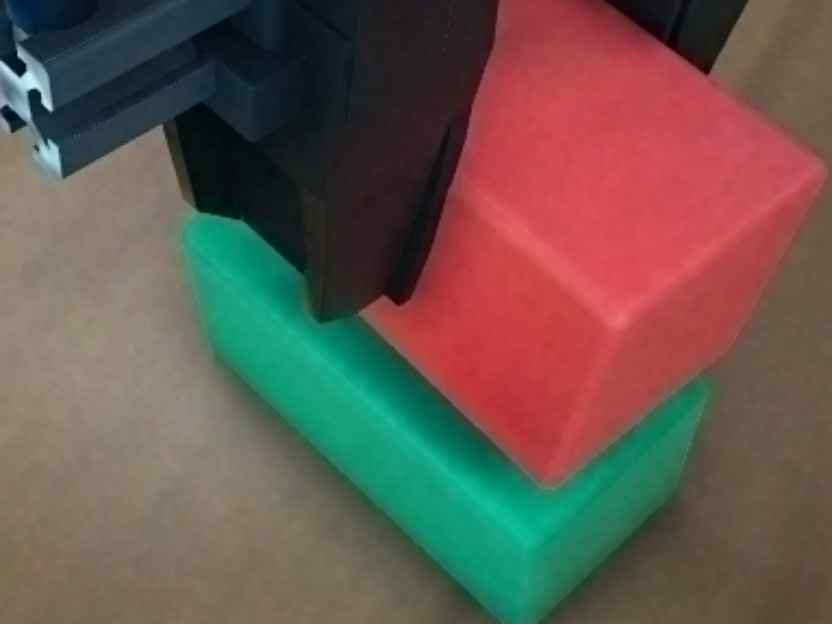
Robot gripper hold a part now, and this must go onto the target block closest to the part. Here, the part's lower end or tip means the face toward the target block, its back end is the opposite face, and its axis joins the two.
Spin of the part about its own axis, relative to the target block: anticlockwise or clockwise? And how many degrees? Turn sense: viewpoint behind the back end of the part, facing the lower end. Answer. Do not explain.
clockwise, 1.4°
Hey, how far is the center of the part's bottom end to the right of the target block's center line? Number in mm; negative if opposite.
+1
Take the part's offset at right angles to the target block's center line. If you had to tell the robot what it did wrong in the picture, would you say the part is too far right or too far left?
I'd say it's too far right.
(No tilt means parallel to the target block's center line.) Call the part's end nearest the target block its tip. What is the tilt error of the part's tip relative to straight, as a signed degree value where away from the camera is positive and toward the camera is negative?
-3.9°
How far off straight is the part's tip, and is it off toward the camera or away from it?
3.9°, toward the camera
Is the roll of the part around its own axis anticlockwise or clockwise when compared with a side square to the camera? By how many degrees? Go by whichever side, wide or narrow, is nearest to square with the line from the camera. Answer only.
clockwise, 35.6°
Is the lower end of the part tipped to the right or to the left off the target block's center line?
left
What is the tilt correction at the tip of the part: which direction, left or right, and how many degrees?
Right, 8.3°
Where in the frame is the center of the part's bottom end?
(438, 239)
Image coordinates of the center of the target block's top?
(430, 298)
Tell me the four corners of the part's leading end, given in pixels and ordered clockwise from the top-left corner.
(166, 138), (352, 32), (733, 348), (546, 500)
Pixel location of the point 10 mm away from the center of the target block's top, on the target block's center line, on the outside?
(430, 250)
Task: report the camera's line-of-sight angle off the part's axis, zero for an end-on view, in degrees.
40.1°
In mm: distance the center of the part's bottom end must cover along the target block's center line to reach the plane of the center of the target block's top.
12 mm
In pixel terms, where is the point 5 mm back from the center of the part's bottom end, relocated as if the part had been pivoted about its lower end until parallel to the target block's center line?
(438, 212)
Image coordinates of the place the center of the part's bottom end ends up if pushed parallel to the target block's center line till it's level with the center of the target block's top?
(437, 297)
